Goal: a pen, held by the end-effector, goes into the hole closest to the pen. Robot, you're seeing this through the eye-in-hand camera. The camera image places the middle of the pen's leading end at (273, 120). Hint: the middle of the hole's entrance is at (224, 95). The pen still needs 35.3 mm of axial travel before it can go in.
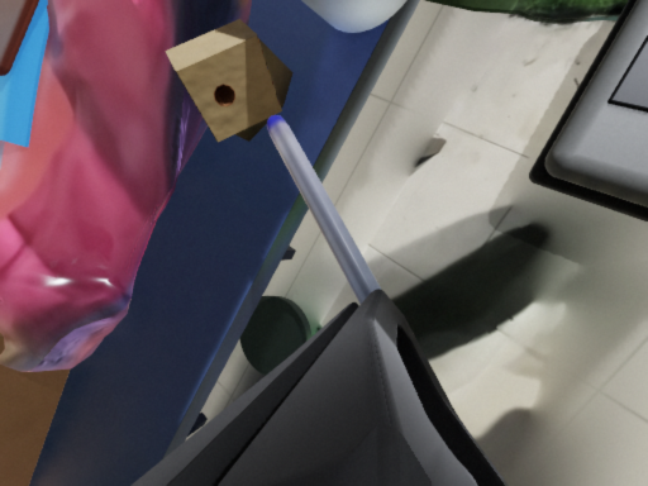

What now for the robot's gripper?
Tilt the pen's tail end 19 deg up in the image, pivoting on its leading end. Shift the pen 11.2 mm left and 2.0 mm down in the image. Then slide it straight in.
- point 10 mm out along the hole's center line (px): (230, 104)
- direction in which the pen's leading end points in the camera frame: [-0.46, -0.85, 0.25]
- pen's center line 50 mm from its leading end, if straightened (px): (331, 191)
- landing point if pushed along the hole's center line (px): (246, 86)
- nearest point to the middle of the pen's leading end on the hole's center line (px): (249, 131)
